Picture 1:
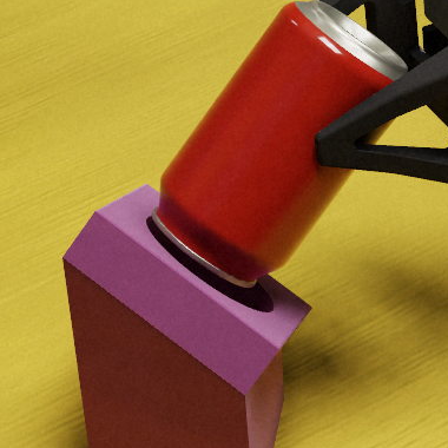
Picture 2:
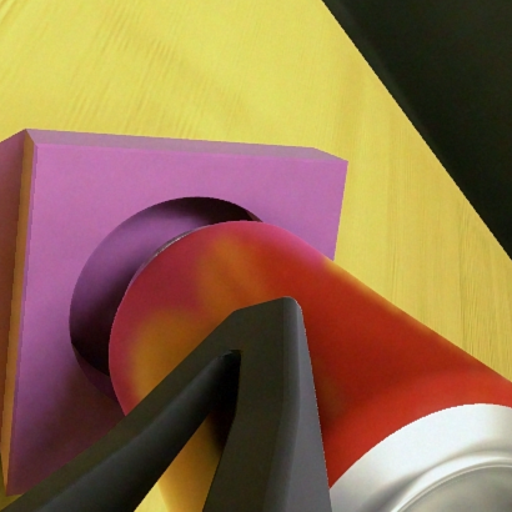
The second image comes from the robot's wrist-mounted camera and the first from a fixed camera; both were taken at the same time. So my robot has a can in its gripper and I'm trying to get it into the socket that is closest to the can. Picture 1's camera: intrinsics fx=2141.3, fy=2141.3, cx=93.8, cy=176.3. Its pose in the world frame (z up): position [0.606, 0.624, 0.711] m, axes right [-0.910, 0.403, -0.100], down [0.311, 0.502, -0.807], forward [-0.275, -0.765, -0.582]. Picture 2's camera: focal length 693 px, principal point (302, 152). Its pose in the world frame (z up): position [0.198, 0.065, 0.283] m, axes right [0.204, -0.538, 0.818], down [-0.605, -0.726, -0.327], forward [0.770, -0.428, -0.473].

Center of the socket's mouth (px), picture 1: (210, 263)
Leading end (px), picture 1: (201, 250)
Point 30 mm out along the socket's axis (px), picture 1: (250, 207)
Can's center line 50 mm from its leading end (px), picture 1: (269, 156)
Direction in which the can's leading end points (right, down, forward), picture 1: [-0.56, 0.80, 0.22]
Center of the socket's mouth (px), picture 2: (187, 306)
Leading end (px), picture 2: (210, 311)
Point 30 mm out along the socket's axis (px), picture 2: (222, 351)
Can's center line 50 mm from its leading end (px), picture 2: (280, 395)
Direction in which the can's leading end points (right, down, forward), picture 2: [-0.44, -0.19, 0.88]
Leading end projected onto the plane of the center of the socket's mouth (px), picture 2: (207, 308)
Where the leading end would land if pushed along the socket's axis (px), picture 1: (198, 254)

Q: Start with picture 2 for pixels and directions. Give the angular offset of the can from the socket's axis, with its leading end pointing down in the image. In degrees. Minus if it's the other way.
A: 0

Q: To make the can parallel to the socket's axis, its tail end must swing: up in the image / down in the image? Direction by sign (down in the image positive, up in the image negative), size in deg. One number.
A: 0

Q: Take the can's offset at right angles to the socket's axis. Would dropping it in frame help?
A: No

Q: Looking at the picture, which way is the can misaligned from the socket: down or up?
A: Down
